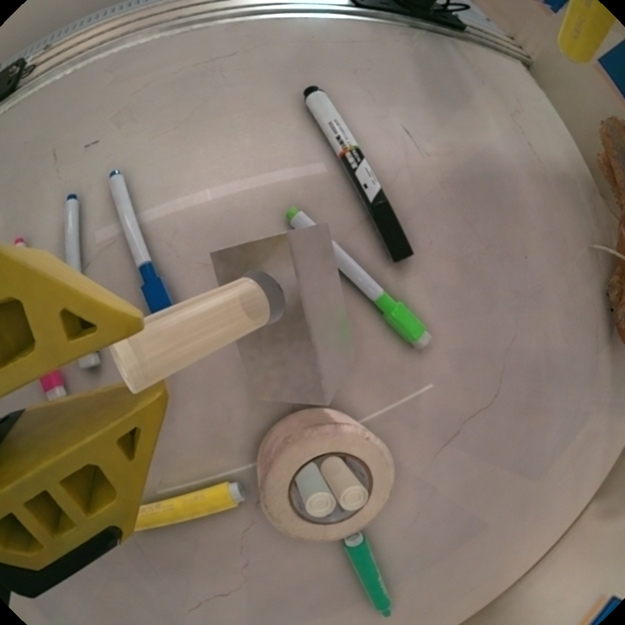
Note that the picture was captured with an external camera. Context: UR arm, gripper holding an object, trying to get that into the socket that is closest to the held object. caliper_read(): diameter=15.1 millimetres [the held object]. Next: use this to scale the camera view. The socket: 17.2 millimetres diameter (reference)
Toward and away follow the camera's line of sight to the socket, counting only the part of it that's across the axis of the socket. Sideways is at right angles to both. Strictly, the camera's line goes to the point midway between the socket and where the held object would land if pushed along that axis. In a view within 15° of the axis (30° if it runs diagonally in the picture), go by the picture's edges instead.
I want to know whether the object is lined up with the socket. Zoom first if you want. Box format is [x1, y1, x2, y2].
[50, 190, 340, 480]
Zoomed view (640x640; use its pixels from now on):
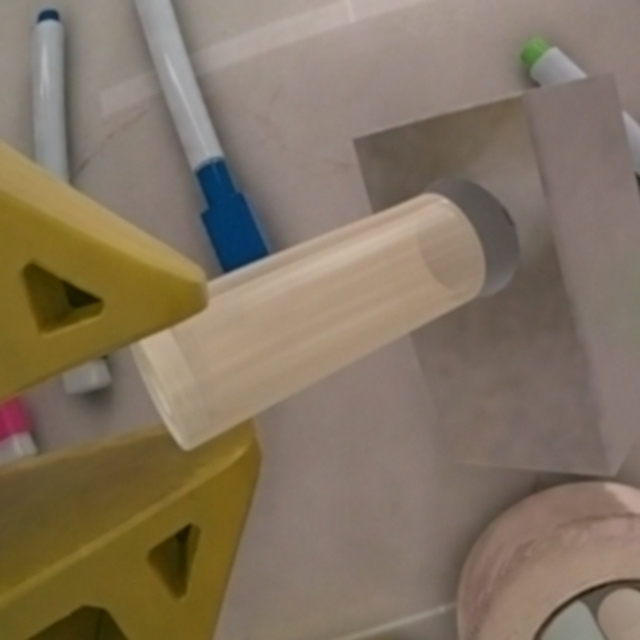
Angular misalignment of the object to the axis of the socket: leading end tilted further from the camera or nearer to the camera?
Nearer
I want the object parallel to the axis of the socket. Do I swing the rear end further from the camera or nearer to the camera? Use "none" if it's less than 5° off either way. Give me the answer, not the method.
Nearer
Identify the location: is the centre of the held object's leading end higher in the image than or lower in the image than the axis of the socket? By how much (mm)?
0 mm
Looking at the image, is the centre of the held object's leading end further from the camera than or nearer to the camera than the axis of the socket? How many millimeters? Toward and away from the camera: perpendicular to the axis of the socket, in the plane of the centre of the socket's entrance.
0 mm
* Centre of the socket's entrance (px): [462, 239]
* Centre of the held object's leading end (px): [445, 248]
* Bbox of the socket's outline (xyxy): [413, 178, 519, 297]
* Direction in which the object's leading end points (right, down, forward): [0.62, -0.36, 0.70]
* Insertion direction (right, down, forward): [0.39, -0.35, 0.85]
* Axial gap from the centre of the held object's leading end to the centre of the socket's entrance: 4 mm
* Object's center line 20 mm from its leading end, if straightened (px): [344, 309]
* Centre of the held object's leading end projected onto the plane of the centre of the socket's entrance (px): [461, 239]
